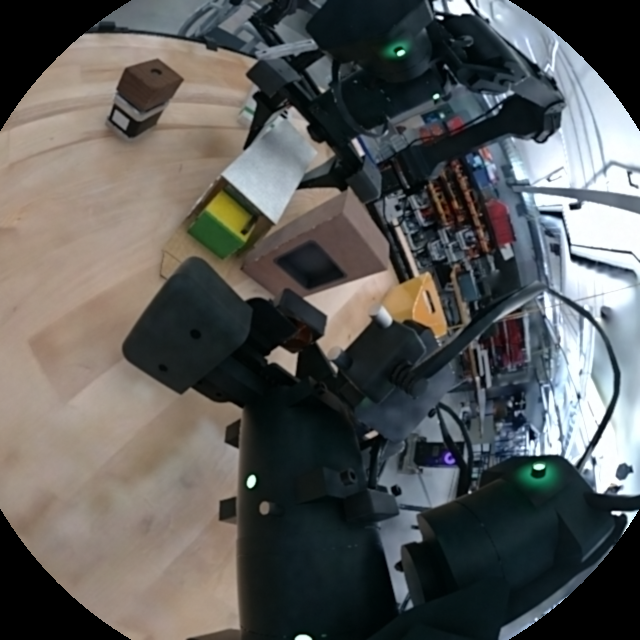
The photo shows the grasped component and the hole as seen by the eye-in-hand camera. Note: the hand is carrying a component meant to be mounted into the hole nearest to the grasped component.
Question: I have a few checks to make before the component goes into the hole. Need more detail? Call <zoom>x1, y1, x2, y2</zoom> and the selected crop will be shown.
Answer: <zoom>220, 200, 370, 350</zoom>
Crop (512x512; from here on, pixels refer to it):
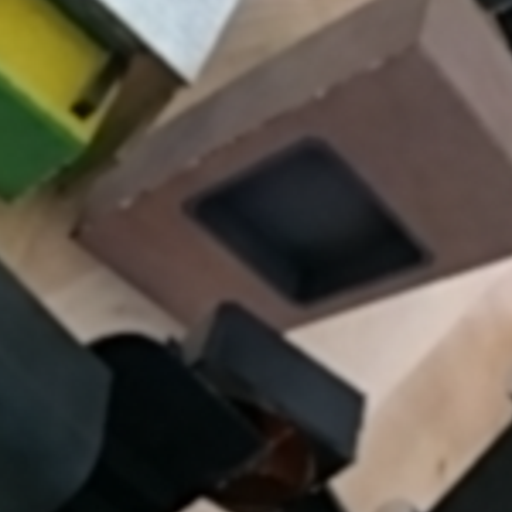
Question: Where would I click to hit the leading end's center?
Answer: (250, 389)
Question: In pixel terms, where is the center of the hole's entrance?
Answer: (306, 232)
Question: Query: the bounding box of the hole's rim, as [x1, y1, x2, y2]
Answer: [185, 141, 429, 306]
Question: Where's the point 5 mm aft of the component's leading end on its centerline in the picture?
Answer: (245, 405)
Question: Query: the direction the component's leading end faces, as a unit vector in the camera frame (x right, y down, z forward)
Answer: [0.16, -0.73, 0.67]
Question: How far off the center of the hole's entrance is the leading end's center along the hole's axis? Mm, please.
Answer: 38.1 mm
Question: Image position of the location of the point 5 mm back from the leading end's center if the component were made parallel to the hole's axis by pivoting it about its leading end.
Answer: (244, 407)
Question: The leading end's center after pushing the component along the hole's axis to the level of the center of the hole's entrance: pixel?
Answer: (287, 266)
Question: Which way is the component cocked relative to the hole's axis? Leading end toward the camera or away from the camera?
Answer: away
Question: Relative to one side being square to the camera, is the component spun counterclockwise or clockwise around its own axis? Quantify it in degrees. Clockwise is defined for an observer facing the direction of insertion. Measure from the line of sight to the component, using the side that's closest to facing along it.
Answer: clockwise, 24°
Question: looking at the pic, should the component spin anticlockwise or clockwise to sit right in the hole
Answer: clockwise
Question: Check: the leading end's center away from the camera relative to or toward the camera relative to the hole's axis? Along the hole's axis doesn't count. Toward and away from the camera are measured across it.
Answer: away
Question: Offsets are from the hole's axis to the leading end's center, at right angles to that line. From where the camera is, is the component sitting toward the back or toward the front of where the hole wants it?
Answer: back
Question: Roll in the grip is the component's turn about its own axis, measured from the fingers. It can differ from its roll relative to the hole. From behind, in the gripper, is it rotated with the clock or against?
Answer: against
